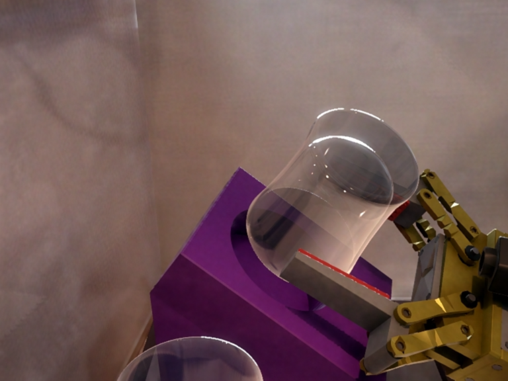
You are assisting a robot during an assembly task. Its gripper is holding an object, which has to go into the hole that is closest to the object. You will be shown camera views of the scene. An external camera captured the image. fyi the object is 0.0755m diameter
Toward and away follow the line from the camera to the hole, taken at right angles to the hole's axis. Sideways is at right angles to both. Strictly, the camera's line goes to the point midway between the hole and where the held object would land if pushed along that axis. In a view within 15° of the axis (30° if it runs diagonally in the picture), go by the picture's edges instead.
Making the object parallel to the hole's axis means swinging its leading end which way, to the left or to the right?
Left
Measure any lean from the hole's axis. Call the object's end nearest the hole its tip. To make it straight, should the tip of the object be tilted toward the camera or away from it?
The tip should be tilted 18° toward the camera.
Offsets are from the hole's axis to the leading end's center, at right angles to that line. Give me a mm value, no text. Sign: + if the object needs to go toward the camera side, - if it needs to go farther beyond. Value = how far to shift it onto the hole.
3.7
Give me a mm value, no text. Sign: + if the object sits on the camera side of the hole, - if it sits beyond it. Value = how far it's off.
-3.7
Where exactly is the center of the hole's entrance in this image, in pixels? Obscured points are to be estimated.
(284, 256)
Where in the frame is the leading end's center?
(302, 234)
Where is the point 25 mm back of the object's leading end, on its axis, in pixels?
(318, 213)
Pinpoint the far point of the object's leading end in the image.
(330, 203)
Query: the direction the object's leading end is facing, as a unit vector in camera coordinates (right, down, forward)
[-0.33, 0.58, 0.75]
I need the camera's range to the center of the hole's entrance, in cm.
33.8 cm
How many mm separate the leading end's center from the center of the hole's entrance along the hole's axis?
19.2 mm
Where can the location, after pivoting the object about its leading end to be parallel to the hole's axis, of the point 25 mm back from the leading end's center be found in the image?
(326, 209)
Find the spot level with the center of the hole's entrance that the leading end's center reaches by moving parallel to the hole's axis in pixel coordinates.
(284, 252)
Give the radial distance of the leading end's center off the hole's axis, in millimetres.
4.0
